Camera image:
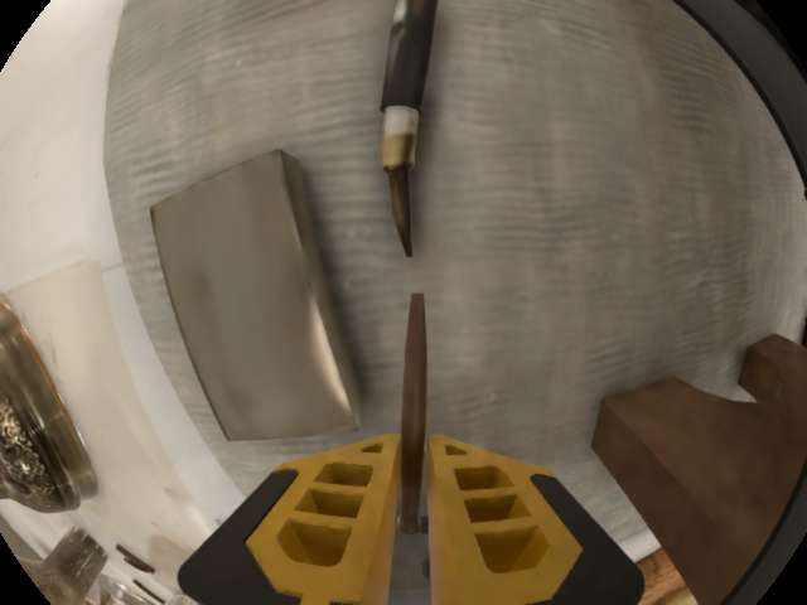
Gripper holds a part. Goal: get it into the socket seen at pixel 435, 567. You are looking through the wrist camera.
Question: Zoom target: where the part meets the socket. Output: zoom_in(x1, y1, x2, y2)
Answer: zoom_in(330, 440, 490, 600)
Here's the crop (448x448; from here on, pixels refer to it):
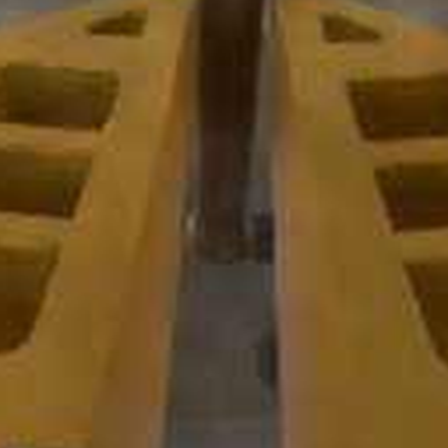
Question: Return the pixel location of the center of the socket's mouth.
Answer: (293, 358)
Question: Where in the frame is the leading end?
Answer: (220, 244)
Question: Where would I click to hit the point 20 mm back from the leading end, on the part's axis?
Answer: (224, 149)
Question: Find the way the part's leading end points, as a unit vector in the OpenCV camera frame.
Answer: [-0.01, 0.96, 0.26]
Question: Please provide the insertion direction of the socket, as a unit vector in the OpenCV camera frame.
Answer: [0.05, 0.97, 0.25]
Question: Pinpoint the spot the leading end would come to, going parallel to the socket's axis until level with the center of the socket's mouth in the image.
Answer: (224, 309)
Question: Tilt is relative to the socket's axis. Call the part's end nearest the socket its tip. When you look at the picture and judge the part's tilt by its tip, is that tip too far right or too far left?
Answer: The tip is too far left.
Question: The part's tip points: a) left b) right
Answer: a
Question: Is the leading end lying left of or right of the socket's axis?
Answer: Left
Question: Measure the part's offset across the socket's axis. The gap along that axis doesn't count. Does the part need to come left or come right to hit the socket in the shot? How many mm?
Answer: Right, 9.2 mm
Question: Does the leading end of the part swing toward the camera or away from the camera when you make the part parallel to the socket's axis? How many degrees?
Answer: 0 degrees
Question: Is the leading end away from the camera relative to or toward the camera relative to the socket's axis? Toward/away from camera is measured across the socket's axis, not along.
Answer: Away
